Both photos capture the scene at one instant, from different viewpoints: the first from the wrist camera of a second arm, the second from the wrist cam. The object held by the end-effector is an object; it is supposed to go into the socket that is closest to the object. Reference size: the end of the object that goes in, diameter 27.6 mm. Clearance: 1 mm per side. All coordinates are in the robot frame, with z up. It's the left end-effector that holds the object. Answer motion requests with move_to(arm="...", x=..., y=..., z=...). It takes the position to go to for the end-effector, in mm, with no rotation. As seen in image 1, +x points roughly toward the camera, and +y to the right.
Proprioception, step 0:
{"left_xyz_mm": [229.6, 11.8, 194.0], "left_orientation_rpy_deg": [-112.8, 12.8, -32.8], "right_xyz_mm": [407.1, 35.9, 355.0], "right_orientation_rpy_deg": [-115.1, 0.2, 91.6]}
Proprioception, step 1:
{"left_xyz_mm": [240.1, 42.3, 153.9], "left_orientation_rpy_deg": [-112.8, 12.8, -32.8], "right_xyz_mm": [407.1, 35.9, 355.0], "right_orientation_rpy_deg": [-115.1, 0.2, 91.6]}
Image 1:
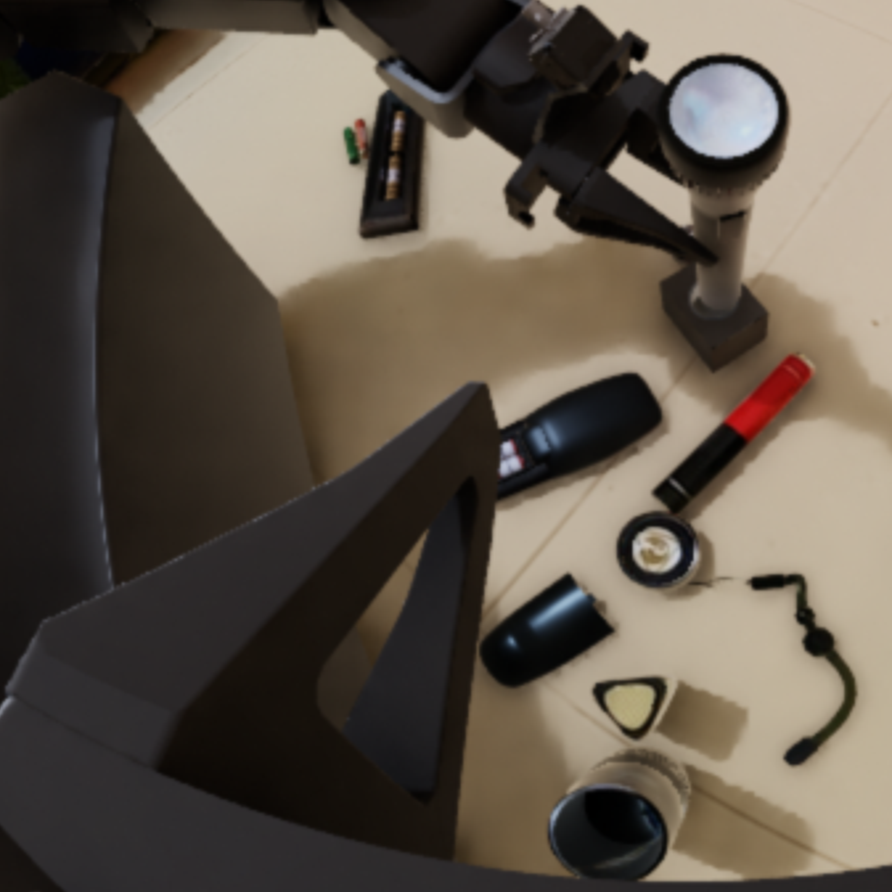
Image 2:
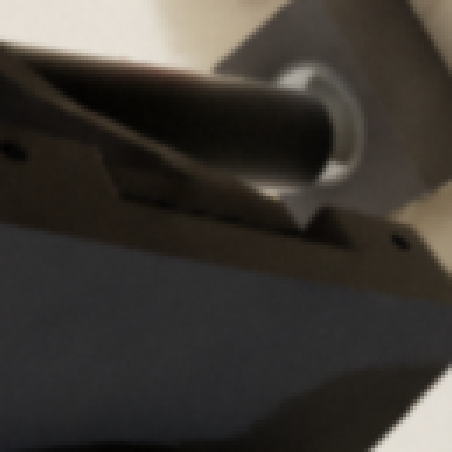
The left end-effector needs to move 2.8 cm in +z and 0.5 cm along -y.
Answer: move_to(arm="left", x=240.1, y=37.3, z=181.9)
